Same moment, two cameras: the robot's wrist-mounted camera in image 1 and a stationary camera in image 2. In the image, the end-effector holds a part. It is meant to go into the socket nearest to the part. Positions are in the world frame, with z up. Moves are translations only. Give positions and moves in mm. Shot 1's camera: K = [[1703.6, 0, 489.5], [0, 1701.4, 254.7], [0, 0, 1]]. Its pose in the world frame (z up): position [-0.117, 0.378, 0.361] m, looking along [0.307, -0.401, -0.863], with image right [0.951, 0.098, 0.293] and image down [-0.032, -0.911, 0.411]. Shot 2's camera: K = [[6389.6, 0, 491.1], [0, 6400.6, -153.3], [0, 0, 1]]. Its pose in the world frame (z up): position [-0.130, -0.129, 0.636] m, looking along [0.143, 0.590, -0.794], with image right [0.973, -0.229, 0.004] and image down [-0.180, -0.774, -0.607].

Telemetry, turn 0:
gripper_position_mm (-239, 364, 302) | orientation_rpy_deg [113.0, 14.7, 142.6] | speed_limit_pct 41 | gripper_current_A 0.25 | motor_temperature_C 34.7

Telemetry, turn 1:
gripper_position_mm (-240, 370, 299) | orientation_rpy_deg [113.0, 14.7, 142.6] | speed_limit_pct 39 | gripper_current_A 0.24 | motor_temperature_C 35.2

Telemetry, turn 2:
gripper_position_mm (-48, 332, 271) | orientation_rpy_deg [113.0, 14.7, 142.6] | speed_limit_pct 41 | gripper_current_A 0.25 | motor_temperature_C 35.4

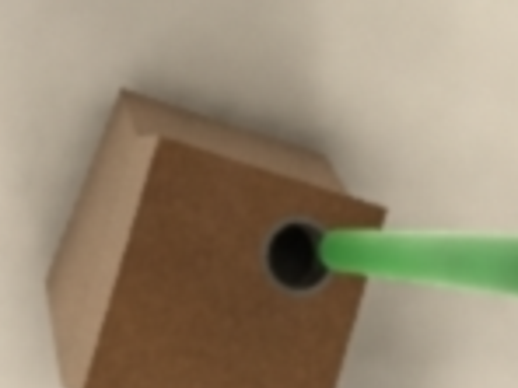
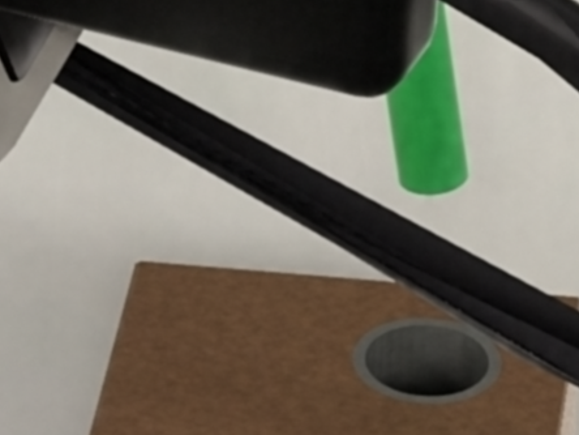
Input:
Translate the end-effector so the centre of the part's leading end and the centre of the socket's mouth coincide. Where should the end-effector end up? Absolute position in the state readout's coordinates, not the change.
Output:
(-51, 322, 251)

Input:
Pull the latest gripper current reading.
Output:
0.25 A

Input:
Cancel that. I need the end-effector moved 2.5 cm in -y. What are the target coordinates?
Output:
(-48, 307, 271)
